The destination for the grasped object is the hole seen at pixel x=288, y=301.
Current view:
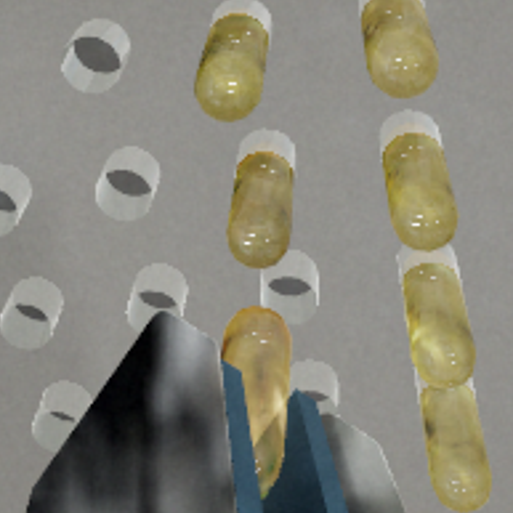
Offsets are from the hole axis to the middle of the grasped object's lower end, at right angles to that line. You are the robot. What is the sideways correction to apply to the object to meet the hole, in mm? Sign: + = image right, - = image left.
+2.8 mm

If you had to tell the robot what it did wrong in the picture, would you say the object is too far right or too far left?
I'd say it's too far left.

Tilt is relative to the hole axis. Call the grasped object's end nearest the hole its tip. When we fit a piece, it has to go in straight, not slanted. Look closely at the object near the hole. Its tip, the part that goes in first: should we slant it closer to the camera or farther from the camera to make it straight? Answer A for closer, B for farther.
B

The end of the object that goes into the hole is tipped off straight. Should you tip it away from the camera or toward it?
away

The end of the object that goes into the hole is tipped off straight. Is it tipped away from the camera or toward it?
toward

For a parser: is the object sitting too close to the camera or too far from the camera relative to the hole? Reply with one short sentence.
It is too close to the camera.

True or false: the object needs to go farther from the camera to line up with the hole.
True

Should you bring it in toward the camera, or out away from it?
Out away from it
